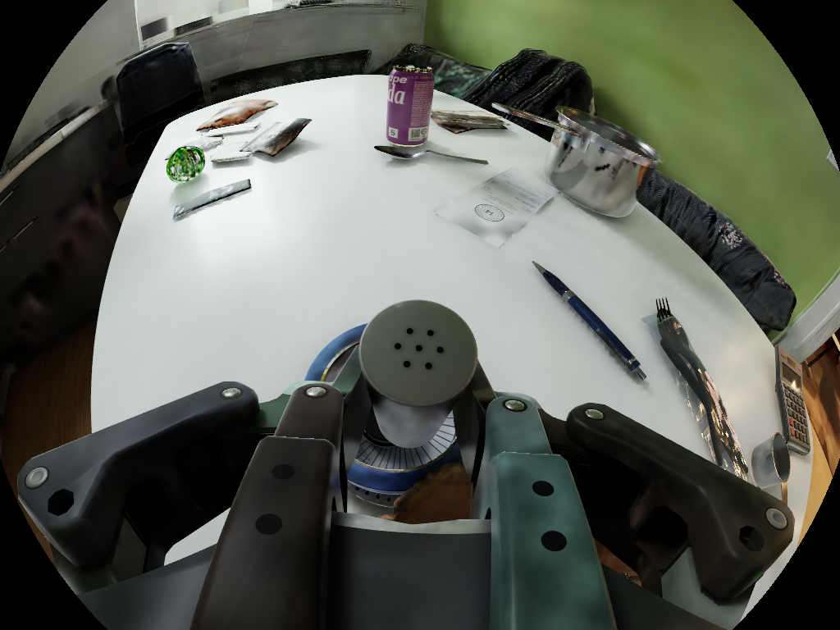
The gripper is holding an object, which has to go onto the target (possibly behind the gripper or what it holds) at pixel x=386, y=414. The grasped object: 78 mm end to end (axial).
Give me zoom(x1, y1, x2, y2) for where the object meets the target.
zoom(260, 260, 520, 520)
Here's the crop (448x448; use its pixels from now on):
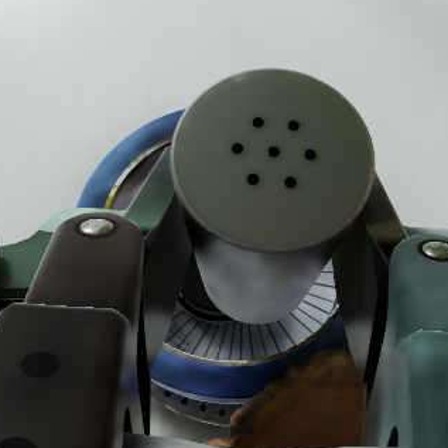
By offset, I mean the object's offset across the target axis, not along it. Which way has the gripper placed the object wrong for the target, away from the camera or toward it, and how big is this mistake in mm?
Toward the camera, 4.7 mm.
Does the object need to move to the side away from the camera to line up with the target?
Yes
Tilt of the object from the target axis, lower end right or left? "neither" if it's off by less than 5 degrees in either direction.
neither
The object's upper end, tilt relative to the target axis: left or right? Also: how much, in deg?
Left, 1 degree
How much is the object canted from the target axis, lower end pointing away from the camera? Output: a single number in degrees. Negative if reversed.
5
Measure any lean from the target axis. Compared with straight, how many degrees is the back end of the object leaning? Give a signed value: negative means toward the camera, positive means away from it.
-5°
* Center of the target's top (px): (218, 265)
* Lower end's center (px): (256, 270)
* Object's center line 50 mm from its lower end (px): (265, 213)
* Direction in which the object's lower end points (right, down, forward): [-0.07, 0.53, 0.84]
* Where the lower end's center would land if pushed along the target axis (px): (254, 282)
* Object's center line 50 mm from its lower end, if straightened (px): (271, 194)
